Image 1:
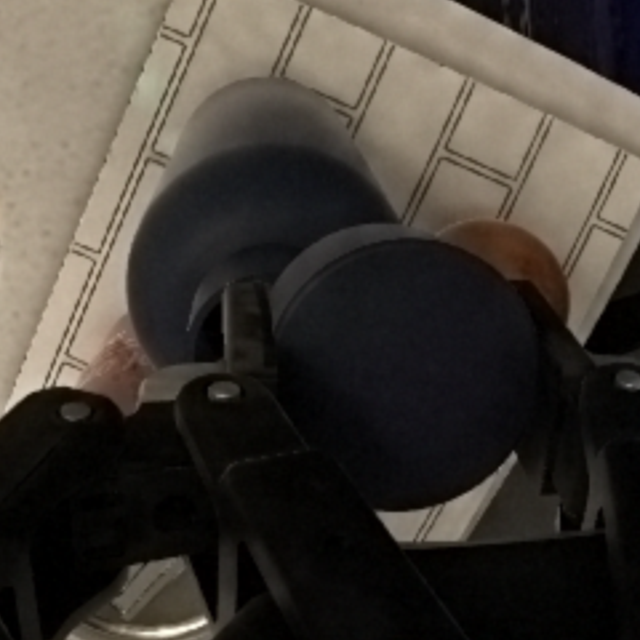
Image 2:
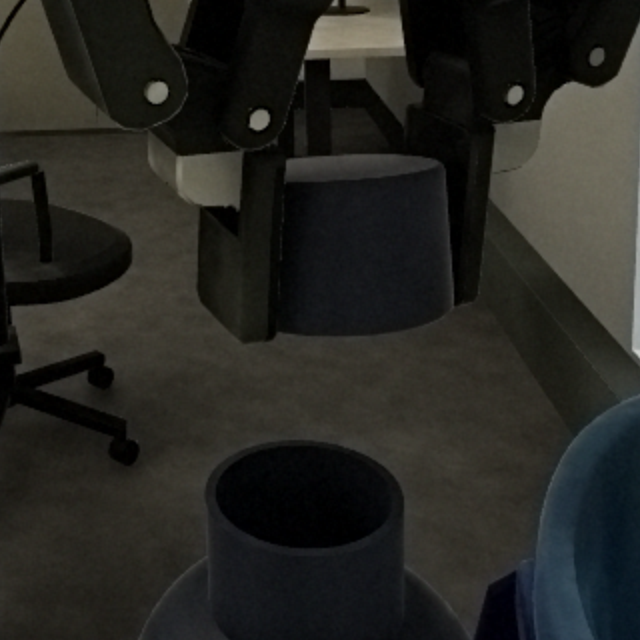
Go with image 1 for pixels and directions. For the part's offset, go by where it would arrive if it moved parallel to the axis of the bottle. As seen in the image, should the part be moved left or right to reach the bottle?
Left
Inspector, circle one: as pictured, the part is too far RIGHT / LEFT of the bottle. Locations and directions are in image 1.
Right
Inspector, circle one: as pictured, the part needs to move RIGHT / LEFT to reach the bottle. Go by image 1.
Left
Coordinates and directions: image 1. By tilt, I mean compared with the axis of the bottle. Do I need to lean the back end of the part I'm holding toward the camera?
No.
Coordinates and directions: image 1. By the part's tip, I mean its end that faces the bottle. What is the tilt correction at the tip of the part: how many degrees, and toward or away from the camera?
8.9° toward the camera
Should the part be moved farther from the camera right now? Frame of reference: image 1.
Yes
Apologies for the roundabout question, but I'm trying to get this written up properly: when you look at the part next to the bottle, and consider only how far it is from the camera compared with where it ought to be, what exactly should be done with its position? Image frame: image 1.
Move it farther from the camera
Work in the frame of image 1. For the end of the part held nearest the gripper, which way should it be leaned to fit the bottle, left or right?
left
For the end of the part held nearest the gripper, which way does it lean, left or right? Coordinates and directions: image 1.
right
